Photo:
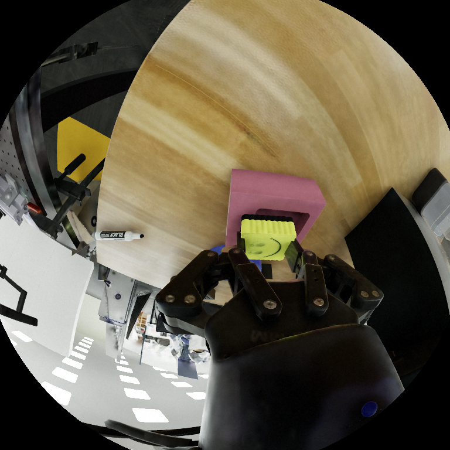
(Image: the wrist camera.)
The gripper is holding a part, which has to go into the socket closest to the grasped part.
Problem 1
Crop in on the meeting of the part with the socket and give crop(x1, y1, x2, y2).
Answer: crop(200, 120, 360, 280)
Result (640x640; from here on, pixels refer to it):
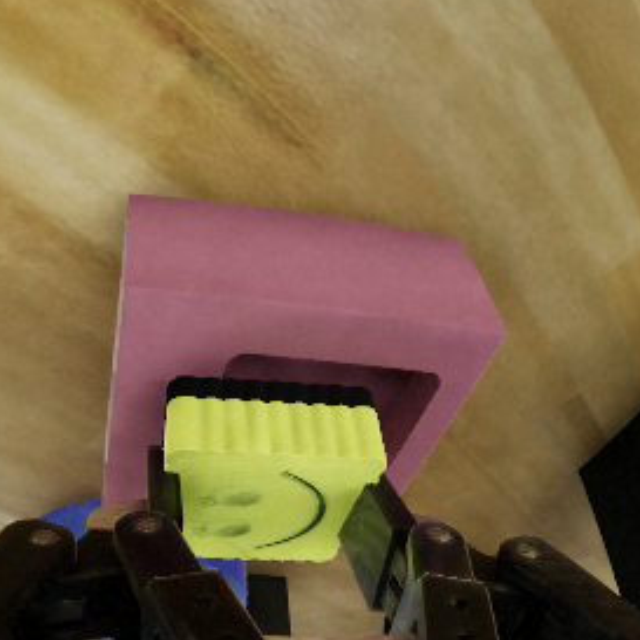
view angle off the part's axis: 54°
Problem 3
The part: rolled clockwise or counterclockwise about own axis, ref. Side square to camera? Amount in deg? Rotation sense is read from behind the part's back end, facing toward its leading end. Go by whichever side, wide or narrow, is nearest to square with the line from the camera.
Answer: clockwise, 12°
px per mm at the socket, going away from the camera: 2.3
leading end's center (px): (257, 443)
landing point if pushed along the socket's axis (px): (257, 439)
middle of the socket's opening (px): (311, 435)
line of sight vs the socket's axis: 53°
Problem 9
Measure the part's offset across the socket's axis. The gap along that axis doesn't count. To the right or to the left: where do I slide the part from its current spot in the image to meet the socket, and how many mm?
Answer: To the right, 14 mm
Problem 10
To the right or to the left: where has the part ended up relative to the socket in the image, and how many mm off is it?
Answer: To the left, 14 mm
